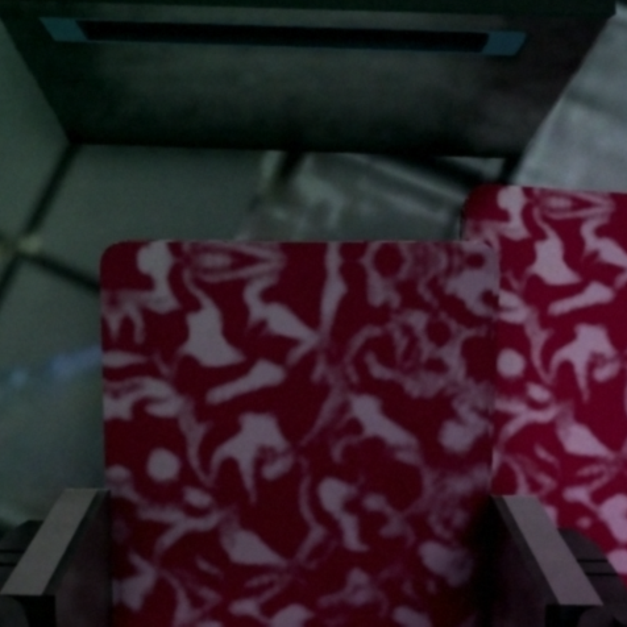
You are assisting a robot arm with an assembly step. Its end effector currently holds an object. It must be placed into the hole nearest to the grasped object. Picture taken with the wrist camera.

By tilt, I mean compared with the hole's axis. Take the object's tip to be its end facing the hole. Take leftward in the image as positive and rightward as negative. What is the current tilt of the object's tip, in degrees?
2°
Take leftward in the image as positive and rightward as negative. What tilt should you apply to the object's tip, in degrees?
-2°
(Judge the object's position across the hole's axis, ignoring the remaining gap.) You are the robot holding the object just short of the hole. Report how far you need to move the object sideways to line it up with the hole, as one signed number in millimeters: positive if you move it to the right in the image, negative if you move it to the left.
-3.8 mm
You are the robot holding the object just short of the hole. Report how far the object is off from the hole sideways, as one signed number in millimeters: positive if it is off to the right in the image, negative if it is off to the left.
+3.8 mm
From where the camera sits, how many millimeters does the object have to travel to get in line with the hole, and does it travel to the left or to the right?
3.8 mm, to the left
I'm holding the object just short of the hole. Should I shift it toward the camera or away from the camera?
I should shift it toward the camera.
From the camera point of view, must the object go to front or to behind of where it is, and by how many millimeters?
To front, 5.6 mm
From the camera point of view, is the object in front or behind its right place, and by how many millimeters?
Behind, 5.6 mm
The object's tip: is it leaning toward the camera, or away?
toward
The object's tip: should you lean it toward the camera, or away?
away
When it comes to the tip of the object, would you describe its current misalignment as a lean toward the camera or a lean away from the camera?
Toward
